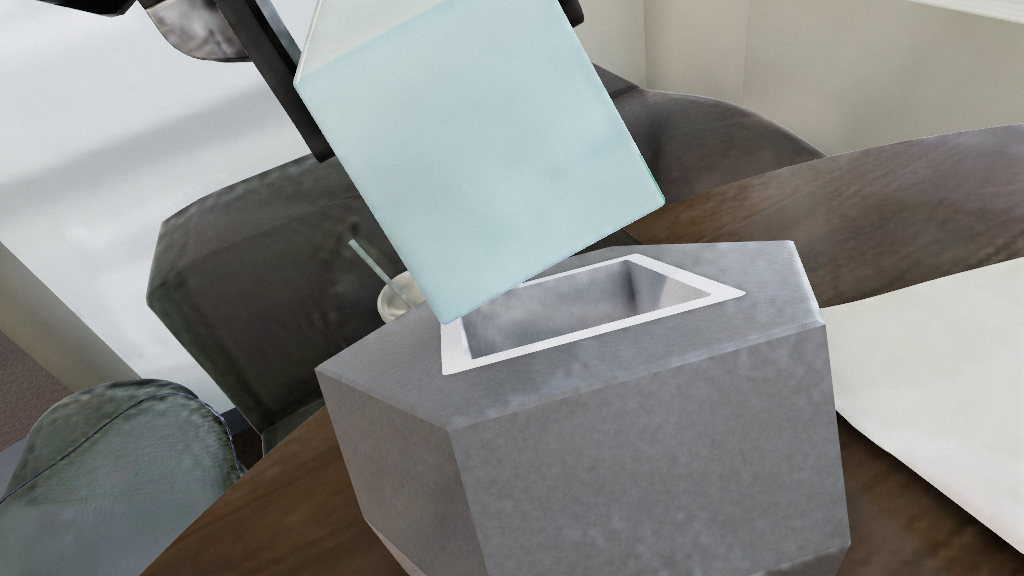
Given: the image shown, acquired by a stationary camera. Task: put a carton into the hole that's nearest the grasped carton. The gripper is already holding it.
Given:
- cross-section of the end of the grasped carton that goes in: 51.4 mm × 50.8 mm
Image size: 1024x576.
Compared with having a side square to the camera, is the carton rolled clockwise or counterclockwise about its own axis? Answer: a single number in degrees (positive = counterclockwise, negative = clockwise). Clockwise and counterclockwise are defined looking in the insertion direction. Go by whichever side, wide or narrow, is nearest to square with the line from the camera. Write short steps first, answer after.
Across its leading end, its midline runs from [450, 315] to [631, 209]
Square to the camera, that would run from [450, 313] to [634, 209]
So it's rolled about 5° counterclockwise
So: 5
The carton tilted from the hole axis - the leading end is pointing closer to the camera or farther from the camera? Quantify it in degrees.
closer, 5 degrees
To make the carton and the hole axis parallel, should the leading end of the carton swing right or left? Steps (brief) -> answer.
Leading end at [541, 262]
50 mm back along its center line: [433, 72]
If it were straight, that would be at [491, 43]
The difference has a component of 64.1 px left
At about 4.46 px/mm, that's 64.1 / 4.46 = 14.4 mm
Its back end leans asin(14.4 / 50) = 17° that way, so its leading end points right
So: left
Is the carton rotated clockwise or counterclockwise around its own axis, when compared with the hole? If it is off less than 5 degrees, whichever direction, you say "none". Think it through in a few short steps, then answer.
Across its leading end, its midline runs from [450, 315] to [631, 209]
Matched to the hole, that would run from [449, 315] to [630, 210]
So it's rolled about 1° clockwise
So: none
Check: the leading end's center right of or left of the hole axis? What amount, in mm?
left, 3.1 mm
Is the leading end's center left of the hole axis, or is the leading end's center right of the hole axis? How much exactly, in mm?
left, 3.1 mm
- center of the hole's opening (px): [562, 300]
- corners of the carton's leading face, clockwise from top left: [452, 303], [605, 214], [669, 202], [445, 332]
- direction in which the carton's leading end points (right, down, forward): [0.50, 0.86, 0.11]
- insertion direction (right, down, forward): [0.23, 0.95, 0.21]
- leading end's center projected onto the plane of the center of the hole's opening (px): [550, 303]
